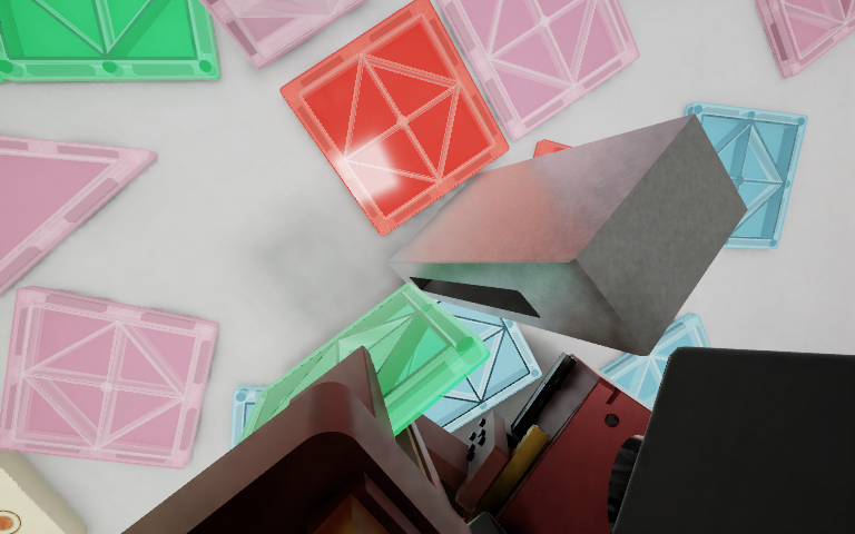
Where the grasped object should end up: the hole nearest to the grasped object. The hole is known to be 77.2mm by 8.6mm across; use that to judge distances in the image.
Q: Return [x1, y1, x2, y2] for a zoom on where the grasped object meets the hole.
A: [290, 160, 590, 460]
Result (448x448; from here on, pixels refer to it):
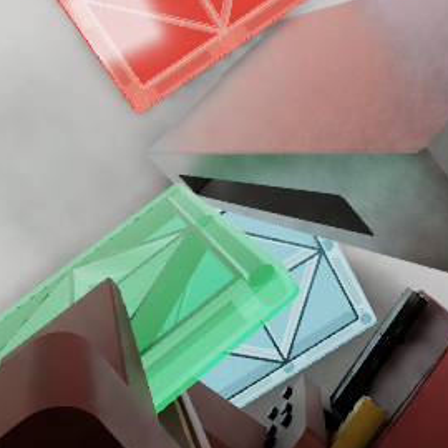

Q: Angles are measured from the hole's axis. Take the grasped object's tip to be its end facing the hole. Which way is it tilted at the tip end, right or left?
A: right

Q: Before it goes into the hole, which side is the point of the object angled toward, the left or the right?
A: It's angled toward the right.

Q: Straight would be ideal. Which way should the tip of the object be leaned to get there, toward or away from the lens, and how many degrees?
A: Away from the lens, 4.5°

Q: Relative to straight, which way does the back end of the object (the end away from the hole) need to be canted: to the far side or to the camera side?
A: Camera side

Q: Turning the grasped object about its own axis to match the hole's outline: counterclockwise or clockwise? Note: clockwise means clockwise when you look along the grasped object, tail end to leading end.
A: counterclockwise

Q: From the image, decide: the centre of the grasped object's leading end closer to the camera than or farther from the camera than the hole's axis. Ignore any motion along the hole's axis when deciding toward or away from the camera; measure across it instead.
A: farther

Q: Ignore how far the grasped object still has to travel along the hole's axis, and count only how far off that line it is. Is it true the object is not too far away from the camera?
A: No

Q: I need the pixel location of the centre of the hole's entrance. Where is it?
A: (243, 195)

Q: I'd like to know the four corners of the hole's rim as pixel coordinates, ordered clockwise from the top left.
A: (176, 173), (341, 194), (376, 237), (196, 195)

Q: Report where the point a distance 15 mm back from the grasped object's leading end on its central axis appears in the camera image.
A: (166, 261)

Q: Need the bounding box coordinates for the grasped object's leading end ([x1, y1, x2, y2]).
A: [178, 181, 304, 291]

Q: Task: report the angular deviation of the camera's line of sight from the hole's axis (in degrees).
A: 76.1

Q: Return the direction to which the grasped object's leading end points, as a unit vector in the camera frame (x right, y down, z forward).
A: [0.79, -0.59, 0.14]

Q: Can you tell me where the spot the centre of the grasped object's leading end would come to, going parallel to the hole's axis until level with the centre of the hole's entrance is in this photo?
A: (239, 200)

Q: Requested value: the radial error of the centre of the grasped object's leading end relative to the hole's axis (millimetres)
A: 5.9
